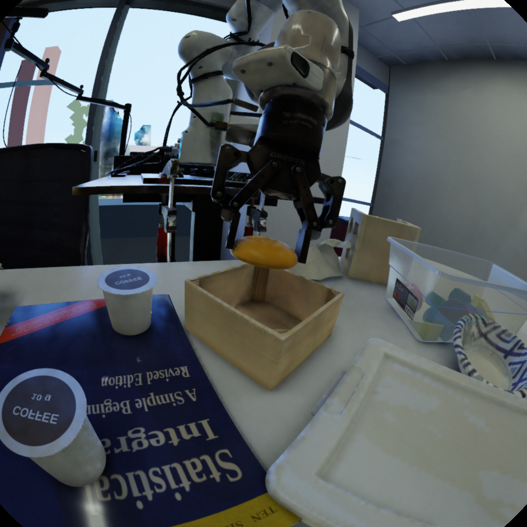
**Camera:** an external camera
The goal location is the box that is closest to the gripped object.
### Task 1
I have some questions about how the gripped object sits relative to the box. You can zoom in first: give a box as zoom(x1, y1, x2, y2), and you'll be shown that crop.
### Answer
zoom(160, 190, 410, 440)
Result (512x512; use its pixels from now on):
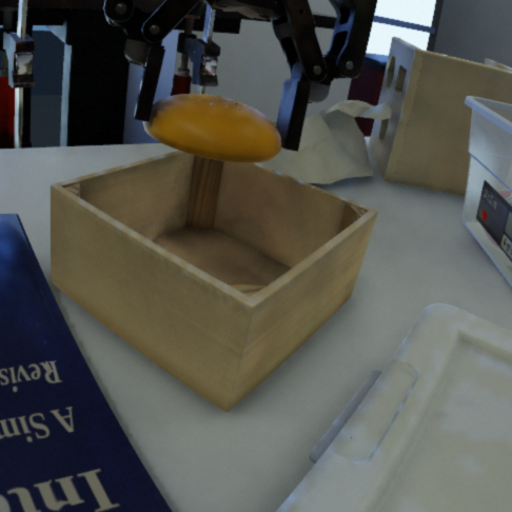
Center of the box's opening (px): [223, 201]
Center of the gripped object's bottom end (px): [211, 139]
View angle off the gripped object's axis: 75°
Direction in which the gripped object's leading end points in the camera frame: [-0.20, 0.94, 0.28]
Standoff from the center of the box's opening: 31.1 mm
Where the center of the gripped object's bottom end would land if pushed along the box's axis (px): [203, 192]

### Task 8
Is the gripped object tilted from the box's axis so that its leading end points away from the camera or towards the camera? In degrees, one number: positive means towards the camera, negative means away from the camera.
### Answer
3

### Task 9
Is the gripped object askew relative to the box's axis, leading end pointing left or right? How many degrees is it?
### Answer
4° left

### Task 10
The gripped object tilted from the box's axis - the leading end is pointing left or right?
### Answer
Left

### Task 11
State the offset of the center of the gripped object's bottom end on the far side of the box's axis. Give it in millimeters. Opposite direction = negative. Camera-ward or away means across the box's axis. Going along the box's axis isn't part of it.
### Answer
7.0

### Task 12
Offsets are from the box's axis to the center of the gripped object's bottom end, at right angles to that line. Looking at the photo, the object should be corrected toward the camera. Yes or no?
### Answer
Yes
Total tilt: 5°
